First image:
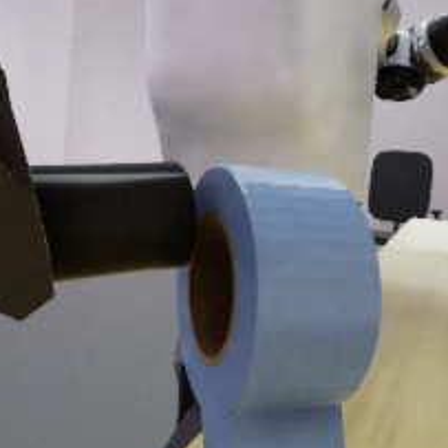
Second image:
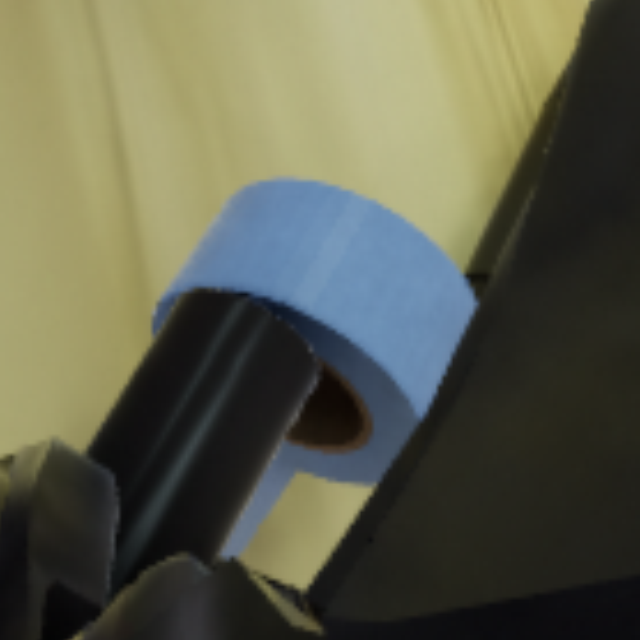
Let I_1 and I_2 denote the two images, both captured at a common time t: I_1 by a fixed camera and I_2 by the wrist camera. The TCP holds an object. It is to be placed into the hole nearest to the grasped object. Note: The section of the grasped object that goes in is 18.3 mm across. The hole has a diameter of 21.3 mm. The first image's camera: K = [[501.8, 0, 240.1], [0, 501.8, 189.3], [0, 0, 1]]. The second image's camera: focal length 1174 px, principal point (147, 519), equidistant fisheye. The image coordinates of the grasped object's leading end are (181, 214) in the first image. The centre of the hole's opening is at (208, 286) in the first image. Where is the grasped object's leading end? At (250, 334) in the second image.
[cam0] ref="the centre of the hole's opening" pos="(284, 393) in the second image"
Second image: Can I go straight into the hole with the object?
Not yet. Tilt the object's rear end 7.0° closer to the camera, pivoting on its leading end. Shift the object 7.0 mm right and 12.6 mm farther from the camera. Then slide it straight in.
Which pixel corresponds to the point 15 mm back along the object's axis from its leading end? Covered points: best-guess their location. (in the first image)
(91, 220)
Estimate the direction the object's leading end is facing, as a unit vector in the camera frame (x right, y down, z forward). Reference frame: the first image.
[0.91, -0.05, 0.41]
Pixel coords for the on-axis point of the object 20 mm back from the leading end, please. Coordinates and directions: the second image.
(164, 482)
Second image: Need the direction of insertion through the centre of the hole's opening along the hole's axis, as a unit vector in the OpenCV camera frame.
[0.49, -0.81, 0.33]
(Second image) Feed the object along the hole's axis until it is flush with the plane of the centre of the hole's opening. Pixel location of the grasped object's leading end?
(260, 318)
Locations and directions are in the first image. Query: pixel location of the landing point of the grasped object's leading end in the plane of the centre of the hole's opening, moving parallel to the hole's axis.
(195, 214)
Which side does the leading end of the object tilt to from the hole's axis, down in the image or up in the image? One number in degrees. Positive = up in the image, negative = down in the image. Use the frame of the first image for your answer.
6.9
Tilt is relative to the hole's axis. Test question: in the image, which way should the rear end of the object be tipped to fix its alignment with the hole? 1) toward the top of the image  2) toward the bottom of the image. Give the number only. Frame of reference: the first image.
1
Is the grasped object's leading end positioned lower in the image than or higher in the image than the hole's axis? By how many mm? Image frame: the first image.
11.7 mm higher
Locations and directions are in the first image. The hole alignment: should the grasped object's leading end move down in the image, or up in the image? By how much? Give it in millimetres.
11.7 mm down
